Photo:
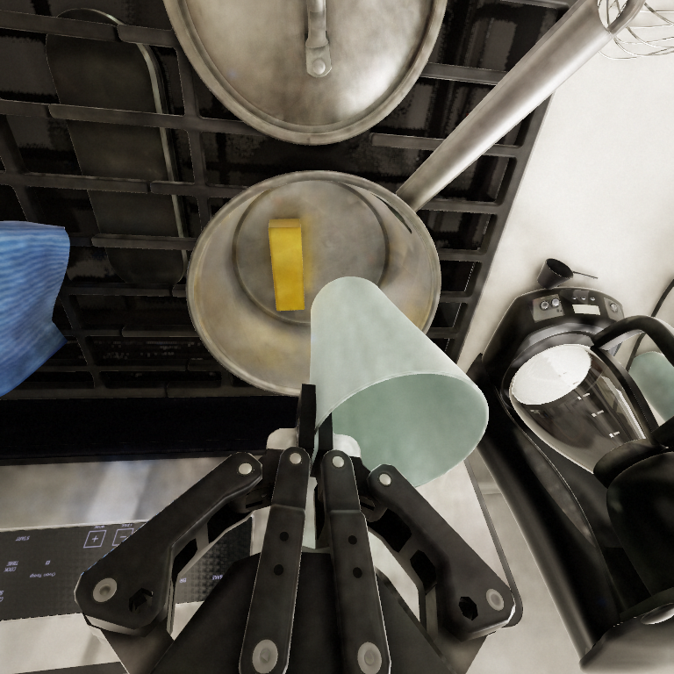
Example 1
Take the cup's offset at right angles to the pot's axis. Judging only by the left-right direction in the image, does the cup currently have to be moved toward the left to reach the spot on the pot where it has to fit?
Yes

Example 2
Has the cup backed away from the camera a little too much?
Yes

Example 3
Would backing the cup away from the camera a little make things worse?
Yes

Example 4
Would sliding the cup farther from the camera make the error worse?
Yes

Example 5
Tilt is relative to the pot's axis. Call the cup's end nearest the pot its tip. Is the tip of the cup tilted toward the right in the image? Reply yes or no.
no
